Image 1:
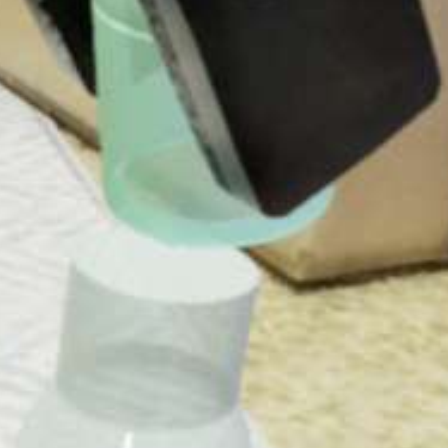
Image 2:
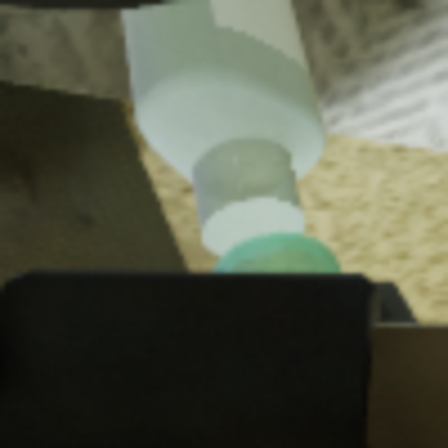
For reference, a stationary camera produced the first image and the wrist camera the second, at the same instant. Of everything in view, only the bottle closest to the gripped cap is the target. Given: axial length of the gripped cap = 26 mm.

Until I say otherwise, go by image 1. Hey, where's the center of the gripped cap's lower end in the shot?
(220, 188)

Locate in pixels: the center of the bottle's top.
(167, 263)

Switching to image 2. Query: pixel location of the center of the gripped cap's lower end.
(274, 280)

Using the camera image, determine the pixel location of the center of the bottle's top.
(252, 230)

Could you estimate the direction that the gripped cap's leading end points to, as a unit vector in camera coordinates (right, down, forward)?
[0.00, -0.67, 0.74]

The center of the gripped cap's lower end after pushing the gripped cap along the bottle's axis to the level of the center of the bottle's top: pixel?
(269, 254)

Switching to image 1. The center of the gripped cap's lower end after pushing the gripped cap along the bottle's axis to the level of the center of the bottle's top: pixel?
(211, 238)

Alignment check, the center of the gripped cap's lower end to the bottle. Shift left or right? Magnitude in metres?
Left, 0.0038 m

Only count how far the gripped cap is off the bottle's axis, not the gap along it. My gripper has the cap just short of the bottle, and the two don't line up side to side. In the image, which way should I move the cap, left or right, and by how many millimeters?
Left, 3.8 mm

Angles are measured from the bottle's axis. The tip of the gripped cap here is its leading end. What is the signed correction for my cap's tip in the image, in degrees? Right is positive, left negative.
-8°

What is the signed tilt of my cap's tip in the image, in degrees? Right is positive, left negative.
8°

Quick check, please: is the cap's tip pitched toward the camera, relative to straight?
No

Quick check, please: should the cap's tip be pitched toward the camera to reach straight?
Yes

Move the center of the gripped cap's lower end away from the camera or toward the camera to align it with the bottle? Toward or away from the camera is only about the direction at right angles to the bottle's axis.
Toward

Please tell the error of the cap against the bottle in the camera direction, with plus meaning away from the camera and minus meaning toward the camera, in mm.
+7.8 mm
